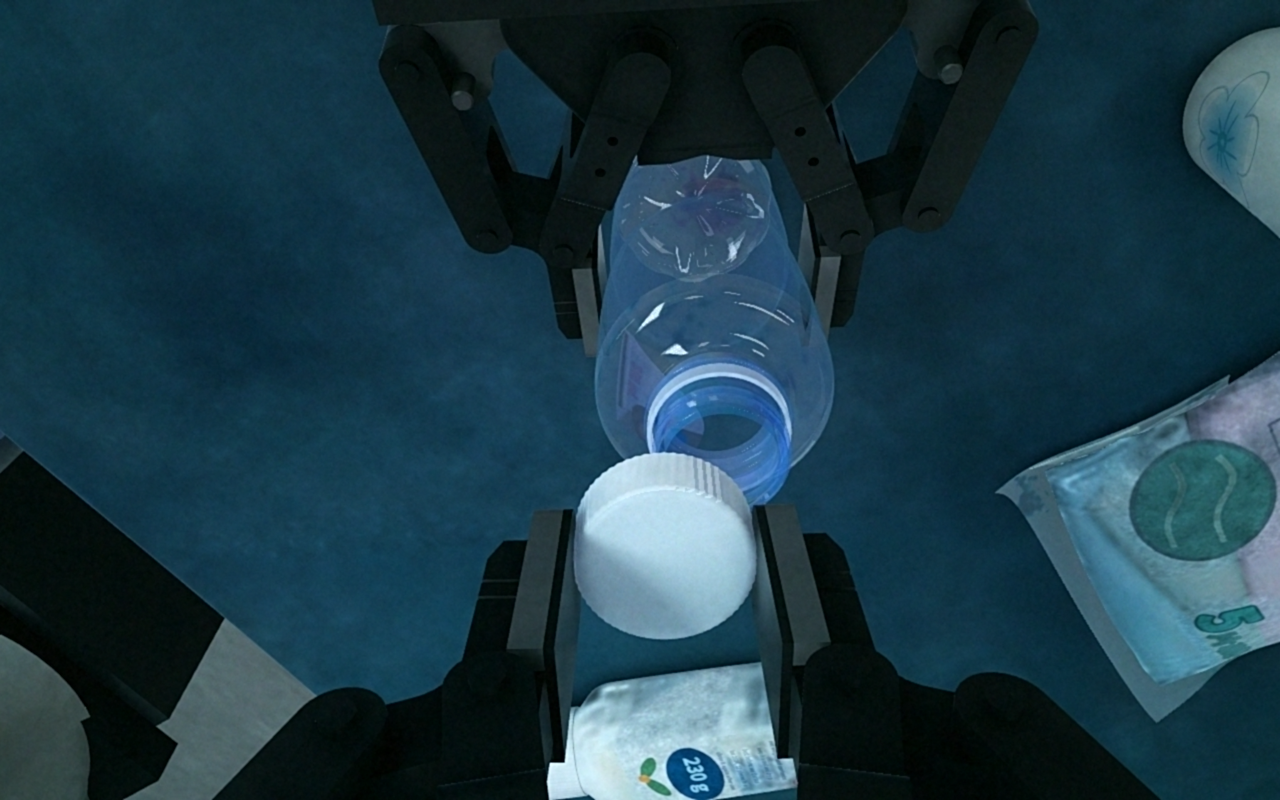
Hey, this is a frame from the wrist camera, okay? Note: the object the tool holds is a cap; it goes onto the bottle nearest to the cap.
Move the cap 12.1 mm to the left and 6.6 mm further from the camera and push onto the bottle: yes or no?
No. That move goes the wrong way. Swing the cap's rear end 4° further from the camera, pivoting on its leading end. Shift the cap 12.1 mm to the right and 6.6 mm further from the camera. Then push it straight on.
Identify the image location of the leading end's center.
(663, 529)
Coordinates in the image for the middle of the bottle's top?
(722, 464)
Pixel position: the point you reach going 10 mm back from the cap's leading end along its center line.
(665, 562)
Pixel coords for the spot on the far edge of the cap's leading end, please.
(669, 601)
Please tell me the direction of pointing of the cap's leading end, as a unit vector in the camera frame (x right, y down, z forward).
[0.00, -0.43, 0.90]
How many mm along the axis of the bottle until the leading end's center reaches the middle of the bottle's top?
29.8 mm
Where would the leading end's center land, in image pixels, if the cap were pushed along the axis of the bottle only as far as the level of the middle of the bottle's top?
(661, 441)
